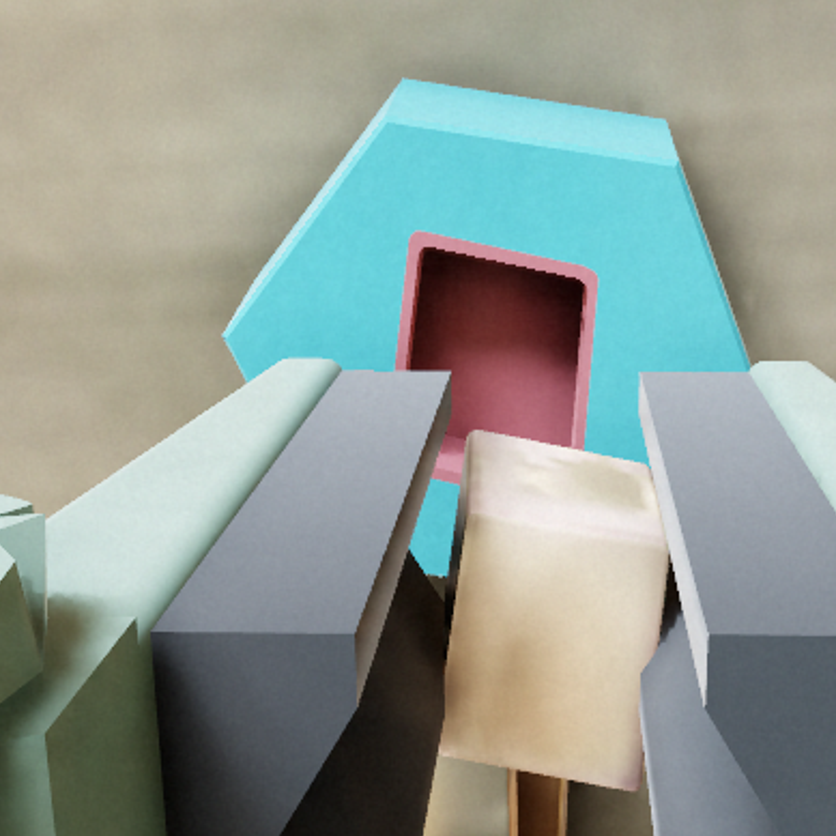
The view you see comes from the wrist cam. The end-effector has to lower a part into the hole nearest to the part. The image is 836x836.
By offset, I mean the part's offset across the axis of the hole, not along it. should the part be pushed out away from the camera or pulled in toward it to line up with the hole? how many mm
pulled in toward the camera, 3 mm
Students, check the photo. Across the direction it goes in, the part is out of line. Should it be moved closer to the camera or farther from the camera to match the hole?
Closer
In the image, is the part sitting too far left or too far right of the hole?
Right
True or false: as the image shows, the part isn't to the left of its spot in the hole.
True
